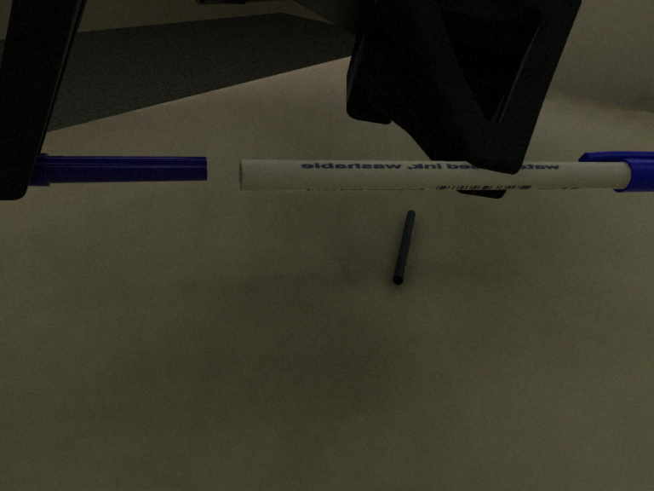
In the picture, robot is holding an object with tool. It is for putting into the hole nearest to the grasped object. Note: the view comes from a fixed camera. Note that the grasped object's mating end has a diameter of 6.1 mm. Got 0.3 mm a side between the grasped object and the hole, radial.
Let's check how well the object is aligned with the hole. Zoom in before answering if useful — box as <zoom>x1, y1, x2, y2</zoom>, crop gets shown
<zoom>60, 50, 300, 290</zoom>
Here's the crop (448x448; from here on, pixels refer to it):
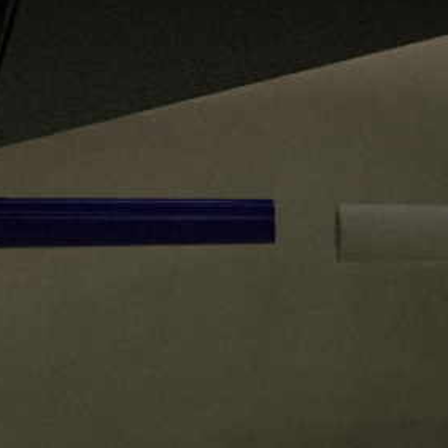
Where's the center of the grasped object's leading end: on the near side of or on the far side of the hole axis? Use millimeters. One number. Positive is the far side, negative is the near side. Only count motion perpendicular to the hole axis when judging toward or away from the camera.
-3.0
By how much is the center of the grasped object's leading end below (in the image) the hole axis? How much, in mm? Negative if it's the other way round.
-1.7
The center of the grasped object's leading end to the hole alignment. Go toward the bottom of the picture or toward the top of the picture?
down
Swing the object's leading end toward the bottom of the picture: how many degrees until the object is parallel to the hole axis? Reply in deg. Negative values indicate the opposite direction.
1
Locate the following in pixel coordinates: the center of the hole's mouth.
(338, 234)
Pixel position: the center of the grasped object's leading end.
(273, 221)
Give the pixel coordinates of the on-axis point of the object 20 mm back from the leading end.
(116, 222)
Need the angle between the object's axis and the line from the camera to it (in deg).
86°
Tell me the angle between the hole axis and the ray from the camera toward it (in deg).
83°
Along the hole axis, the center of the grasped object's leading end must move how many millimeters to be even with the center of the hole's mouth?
8.9 mm
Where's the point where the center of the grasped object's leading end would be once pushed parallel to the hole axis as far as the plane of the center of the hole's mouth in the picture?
(340, 221)
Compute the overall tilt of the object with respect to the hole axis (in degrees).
1°
